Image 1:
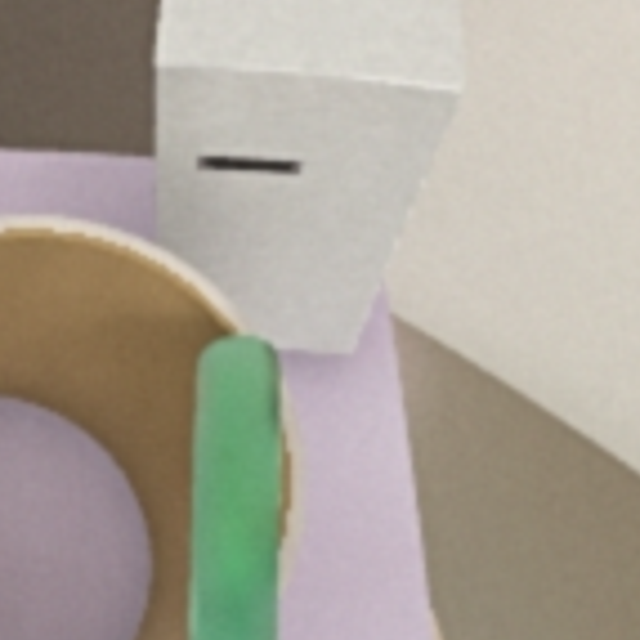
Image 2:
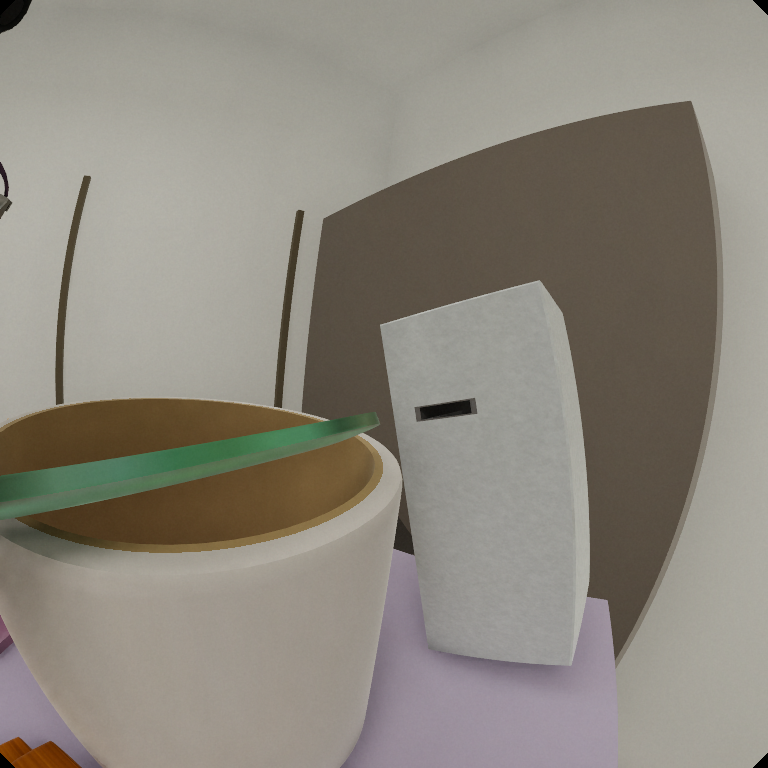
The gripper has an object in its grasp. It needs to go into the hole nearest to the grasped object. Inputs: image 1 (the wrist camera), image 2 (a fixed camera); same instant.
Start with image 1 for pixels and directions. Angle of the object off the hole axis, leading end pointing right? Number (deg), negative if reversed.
0

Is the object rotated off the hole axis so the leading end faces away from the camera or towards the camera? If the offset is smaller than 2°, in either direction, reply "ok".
ok

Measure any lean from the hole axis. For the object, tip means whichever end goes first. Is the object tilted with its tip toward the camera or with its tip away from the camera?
It's tilted 2° with its tip toward the camera.

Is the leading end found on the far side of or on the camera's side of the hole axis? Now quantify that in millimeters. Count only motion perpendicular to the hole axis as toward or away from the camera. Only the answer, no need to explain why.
camera's side, 0.1 mm

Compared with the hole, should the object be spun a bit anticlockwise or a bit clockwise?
clockwise

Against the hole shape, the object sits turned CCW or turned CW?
CCW

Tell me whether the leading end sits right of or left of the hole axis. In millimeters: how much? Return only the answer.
left, 0.4 mm

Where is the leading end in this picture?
(239, 338)

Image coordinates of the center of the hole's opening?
(249, 164)

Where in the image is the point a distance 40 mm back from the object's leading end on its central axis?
(234, 583)

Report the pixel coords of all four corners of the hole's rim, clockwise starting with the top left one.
(207, 157), (293, 162), (291, 172), (206, 168)

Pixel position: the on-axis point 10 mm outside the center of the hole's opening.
(247, 212)

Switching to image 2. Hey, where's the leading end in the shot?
(362, 426)

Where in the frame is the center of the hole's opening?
(444, 410)

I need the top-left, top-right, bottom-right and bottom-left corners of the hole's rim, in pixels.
(419, 407), (469, 400), (471, 413), (421, 419)

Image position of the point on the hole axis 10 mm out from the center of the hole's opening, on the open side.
(427, 414)

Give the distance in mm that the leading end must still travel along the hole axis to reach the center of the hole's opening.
34.3 mm

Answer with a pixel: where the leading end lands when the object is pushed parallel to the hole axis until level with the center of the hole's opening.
(443, 410)

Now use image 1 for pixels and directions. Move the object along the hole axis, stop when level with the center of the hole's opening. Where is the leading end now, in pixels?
(247, 164)

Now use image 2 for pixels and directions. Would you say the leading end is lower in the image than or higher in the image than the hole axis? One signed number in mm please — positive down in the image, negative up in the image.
-0.1

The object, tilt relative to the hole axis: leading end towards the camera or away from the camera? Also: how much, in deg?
0°
